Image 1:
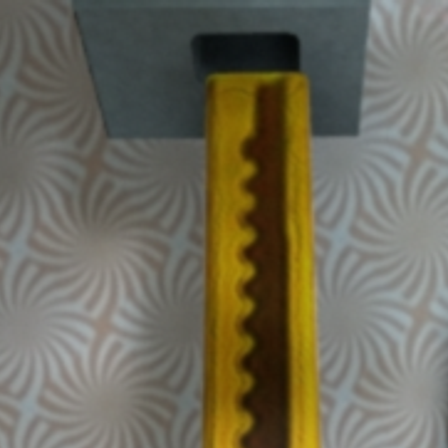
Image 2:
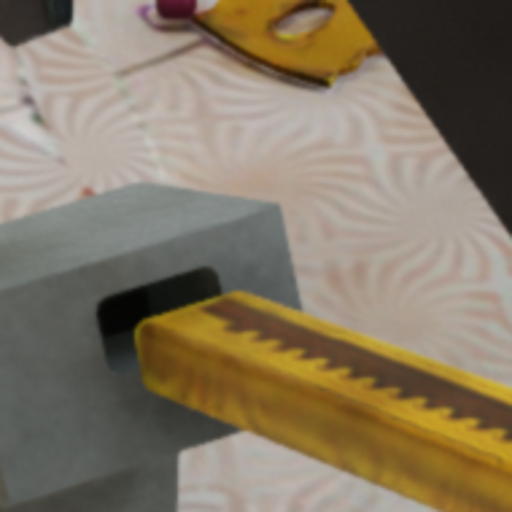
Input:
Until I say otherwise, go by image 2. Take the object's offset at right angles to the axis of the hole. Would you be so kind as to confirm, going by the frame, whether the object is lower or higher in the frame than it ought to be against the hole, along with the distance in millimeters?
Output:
Lower, 1.2 mm

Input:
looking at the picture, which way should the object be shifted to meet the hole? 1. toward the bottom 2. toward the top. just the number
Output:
2

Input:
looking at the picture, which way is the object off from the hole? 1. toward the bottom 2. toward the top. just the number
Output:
1

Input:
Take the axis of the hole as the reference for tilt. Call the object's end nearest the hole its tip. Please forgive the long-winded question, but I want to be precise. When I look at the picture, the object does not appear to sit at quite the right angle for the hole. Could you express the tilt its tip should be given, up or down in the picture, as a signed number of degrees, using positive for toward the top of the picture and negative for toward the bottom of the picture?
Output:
-4°

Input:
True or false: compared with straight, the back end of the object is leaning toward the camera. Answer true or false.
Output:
false

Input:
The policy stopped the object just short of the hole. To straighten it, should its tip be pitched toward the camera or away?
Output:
Its tip should be pitched away from the camera.

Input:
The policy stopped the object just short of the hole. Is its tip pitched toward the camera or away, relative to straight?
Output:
Its tip is pitched toward the camera.

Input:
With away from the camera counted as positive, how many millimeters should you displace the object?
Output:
-2.3 mm

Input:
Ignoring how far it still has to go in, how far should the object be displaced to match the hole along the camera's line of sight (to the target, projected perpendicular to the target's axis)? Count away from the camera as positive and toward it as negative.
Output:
-2.3 mm
